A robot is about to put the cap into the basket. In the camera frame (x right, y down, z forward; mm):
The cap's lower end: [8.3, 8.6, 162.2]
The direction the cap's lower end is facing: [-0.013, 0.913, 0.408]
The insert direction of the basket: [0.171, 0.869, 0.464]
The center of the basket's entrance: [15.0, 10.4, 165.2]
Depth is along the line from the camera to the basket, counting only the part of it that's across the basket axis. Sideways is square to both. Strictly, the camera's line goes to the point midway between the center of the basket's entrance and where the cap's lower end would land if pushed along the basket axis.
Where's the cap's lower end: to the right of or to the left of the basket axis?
left
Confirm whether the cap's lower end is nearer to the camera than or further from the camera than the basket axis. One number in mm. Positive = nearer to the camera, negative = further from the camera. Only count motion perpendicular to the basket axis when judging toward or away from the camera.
1.6
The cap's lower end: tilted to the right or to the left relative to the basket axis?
left
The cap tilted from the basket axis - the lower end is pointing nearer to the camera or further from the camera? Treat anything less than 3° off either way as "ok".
nearer
